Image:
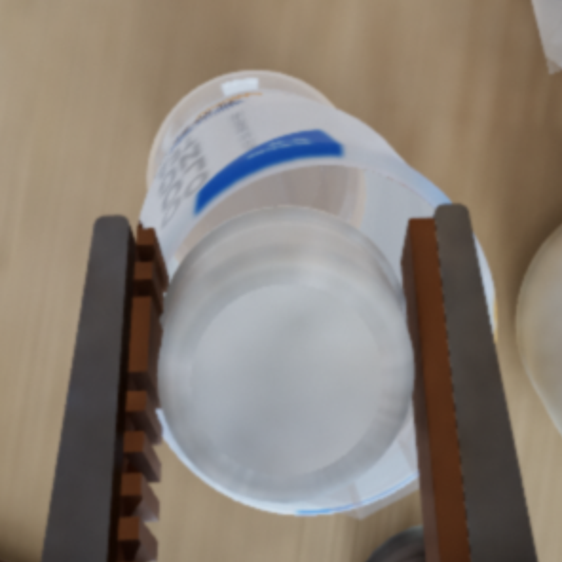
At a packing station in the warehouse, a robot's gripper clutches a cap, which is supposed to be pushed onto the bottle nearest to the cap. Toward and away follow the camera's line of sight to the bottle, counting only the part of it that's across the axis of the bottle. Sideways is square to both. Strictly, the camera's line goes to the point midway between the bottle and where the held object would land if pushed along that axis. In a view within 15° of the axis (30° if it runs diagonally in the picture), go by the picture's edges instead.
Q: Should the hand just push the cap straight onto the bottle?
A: No. Tilt the cap's tail end 4.7° right, pivoting on its leading end. Shift the cap 4.3 mm right and 16.1 mm farther from the camera. Then slide it straight on.
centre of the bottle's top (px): [357, 422]
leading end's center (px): [284, 328]
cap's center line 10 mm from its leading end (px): [285, 357]
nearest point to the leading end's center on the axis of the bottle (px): [362, 435]
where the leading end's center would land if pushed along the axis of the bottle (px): [281, 318]
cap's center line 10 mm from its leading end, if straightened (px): [293, 355]
